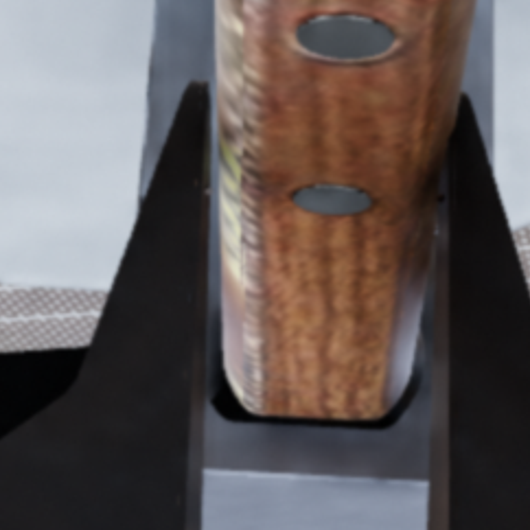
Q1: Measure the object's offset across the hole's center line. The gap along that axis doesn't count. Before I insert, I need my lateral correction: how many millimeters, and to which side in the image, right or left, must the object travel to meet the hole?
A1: 1.0 mm, left

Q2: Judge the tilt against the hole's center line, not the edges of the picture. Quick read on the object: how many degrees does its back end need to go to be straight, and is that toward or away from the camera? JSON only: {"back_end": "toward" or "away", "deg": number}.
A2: {"back_end": "away", "deg": 9.2}

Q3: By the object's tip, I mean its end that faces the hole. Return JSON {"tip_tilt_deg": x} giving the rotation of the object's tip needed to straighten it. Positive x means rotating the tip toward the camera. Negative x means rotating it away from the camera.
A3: {"tip_tilt_deg": 9.2}

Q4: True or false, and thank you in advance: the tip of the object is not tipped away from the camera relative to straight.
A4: False

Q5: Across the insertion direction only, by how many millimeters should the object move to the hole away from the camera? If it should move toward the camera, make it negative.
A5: +2.6 mm

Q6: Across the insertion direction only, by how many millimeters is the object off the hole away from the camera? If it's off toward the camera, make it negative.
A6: -2.6 mm
